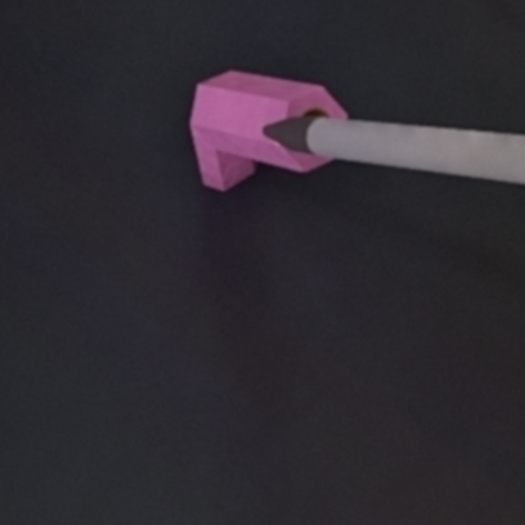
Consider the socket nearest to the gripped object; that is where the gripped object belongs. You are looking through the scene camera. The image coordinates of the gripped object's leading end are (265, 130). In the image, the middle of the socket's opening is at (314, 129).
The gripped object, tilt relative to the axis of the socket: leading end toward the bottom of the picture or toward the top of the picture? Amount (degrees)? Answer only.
down, 3 degrees
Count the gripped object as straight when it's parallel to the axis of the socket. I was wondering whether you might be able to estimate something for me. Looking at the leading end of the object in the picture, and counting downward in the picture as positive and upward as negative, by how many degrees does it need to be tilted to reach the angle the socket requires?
-3°
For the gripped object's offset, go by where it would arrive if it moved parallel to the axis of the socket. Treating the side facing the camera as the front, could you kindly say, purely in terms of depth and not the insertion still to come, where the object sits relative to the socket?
In front of it
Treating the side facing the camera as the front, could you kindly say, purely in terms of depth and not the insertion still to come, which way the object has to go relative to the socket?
Toward the back
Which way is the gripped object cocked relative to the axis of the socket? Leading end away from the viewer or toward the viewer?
away
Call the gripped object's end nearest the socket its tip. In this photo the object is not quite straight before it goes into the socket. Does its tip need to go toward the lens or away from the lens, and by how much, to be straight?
Toward the lens, 4°
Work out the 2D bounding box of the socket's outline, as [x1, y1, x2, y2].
[297, 109, 330, 149]
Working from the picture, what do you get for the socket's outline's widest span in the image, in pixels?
41 px
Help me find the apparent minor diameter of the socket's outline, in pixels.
33 px
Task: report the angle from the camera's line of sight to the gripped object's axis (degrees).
31 degrees
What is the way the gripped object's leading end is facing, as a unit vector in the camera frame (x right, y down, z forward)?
[-0.57, -0.14, 0.81]
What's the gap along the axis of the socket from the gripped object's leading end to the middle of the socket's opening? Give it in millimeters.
2 mm
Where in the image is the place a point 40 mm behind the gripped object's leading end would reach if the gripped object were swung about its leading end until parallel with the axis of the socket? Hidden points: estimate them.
(477, 179)
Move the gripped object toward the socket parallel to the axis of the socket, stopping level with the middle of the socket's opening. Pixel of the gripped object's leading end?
(256, 128)
